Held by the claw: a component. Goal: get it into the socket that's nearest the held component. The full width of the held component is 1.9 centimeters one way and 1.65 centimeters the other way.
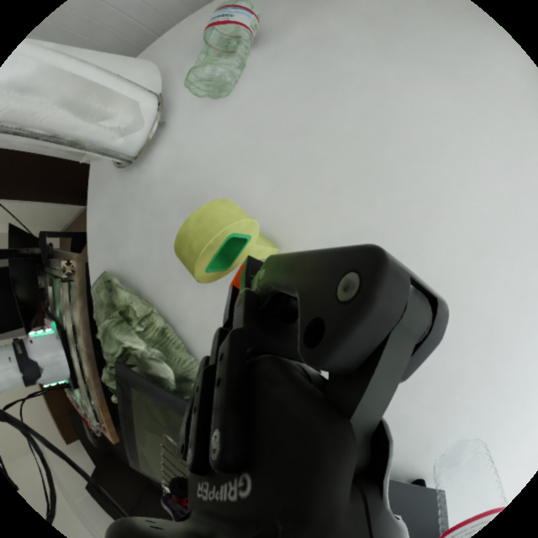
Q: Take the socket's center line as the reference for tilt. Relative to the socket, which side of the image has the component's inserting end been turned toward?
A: Left
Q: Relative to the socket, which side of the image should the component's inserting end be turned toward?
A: Right
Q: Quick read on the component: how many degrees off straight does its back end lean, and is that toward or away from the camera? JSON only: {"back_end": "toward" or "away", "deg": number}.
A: {"back_end": "away", "deg": 11}
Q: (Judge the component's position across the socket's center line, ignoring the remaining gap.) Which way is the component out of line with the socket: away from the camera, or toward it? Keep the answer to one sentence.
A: It is out of line away from the camera.
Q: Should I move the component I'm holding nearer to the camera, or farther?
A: I should move it nearer.
